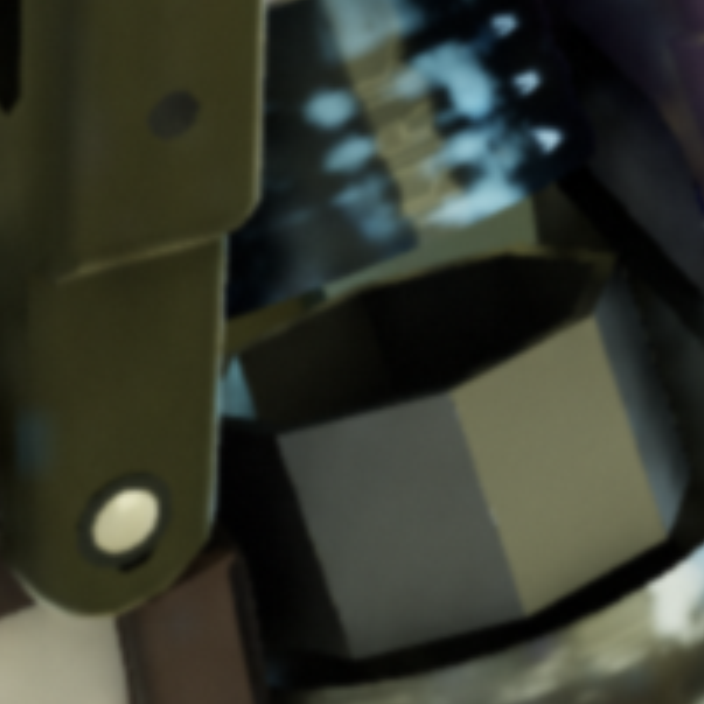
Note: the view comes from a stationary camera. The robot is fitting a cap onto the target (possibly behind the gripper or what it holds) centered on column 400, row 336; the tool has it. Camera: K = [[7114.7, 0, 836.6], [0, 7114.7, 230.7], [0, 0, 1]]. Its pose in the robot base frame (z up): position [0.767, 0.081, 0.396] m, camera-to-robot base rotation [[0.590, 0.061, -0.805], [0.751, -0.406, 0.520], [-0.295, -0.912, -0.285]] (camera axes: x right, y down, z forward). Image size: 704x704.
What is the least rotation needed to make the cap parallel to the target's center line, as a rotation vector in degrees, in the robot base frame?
[2, 10, 0]
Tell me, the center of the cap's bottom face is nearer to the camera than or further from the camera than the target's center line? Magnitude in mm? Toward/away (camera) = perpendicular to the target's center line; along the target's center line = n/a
2.9 mm further
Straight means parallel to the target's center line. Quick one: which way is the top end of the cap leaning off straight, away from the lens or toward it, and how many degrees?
Away from the lens, 9.6°
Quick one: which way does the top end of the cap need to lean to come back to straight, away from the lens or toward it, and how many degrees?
Toward the lens, 9.6°
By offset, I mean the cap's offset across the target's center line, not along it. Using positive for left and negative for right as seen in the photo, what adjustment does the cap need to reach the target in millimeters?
-1.7 mm
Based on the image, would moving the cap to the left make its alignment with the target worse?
Yes
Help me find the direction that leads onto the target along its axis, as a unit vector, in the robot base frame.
[0.00, 0.00, -1.00]
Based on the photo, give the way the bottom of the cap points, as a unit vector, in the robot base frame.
[0.17, -0.04, -0.98]
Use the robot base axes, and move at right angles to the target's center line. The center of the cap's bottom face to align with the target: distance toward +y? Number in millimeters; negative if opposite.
0.1
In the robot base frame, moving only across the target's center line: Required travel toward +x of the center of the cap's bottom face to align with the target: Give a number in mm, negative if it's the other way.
3.4
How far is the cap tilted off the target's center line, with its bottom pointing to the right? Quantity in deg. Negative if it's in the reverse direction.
2.6
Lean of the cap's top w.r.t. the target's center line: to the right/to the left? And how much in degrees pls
2.6 degrees left
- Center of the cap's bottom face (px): [338, 248]
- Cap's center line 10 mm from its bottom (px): [275, 88]
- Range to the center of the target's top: 41.1 cm
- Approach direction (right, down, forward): [0.30, 0.91, 0.29]
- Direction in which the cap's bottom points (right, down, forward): [0.36, 0.93, 0.12]
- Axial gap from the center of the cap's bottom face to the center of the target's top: 5.3 mm
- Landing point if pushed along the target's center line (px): [367, 332]
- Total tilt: 10.0 degrees
